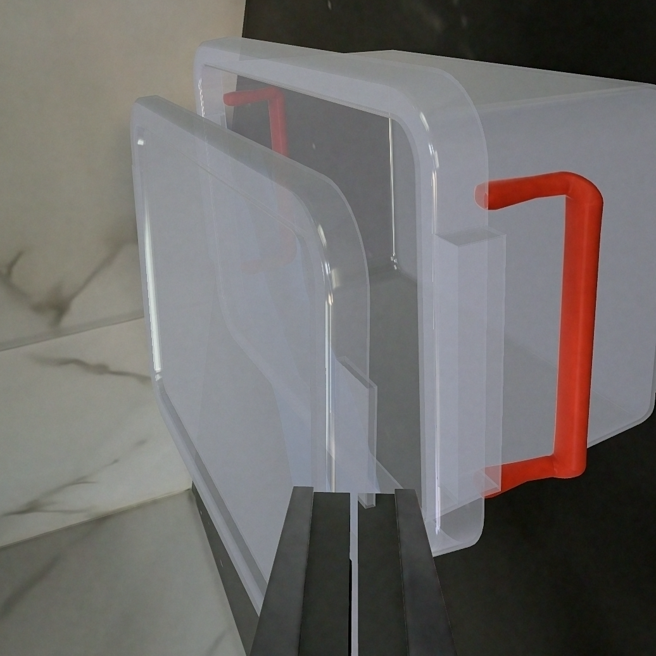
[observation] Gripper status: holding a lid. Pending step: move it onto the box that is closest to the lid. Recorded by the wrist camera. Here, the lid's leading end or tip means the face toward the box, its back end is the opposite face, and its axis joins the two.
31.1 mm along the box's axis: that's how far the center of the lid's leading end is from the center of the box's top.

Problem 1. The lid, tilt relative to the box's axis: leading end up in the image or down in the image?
down
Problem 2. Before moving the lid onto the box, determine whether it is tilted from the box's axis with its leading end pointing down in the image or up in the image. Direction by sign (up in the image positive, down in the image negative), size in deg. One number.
-3.7
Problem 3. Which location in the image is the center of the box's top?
[285, 253]
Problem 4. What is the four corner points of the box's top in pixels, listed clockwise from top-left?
[182, 38], [456, 93], [457, 610], [215, 318]
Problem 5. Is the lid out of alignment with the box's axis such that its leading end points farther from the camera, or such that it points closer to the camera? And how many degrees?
0.7° farther
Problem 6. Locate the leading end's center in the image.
[227, 338]
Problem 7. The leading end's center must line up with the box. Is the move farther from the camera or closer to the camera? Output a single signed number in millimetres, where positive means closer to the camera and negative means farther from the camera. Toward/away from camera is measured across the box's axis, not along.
-11
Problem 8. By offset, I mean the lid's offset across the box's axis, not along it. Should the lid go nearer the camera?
No
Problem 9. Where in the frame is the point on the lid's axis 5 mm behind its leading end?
[212, 341]
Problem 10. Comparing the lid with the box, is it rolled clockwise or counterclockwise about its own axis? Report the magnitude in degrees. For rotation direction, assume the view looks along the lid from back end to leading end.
0.7° counterclockwise
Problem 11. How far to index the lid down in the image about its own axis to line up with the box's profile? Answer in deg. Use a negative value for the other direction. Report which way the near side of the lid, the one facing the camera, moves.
0.7
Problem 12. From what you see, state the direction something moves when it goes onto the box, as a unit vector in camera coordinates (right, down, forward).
[0.93, -0.20, 0.30]
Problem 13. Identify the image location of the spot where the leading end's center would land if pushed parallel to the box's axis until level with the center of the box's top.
[311, 317]
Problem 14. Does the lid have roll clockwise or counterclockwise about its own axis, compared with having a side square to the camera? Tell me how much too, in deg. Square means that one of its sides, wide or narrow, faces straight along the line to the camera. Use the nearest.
25.5° clockwise
